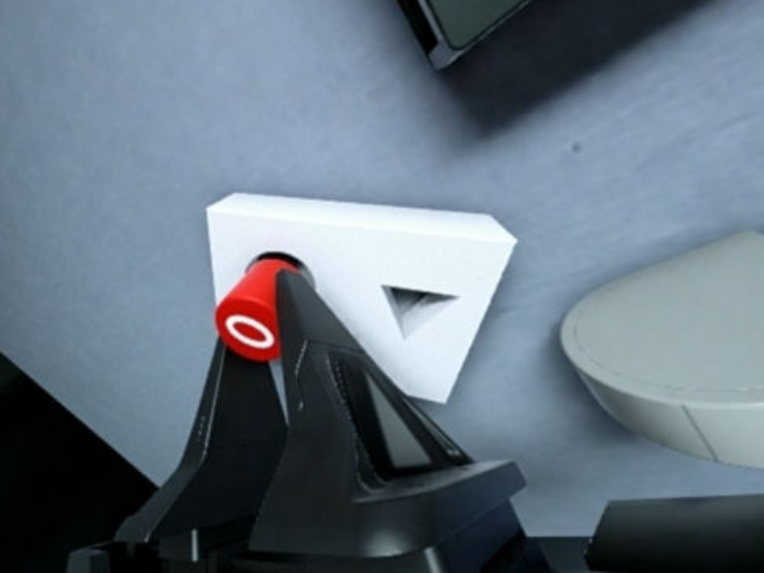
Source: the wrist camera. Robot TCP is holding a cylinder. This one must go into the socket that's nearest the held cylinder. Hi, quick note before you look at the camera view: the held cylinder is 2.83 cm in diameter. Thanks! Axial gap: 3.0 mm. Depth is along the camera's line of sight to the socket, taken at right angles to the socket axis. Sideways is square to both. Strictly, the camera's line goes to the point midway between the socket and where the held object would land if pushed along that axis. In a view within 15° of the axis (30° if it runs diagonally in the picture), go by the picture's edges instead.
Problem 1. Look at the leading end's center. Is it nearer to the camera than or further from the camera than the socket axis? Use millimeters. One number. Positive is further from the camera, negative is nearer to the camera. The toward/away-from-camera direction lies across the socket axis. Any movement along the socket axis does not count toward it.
0
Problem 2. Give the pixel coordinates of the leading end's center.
(277, 288)
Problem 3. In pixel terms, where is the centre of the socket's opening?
(278, 285)
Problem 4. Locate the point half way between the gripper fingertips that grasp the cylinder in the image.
(261, 294)
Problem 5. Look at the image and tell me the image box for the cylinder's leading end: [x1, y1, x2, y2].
[246, 258, 310, 316]
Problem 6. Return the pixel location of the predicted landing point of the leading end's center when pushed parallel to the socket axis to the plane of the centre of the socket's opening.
(279, 285)
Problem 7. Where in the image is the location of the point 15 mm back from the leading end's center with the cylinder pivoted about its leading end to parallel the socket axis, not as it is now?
(266, 308)
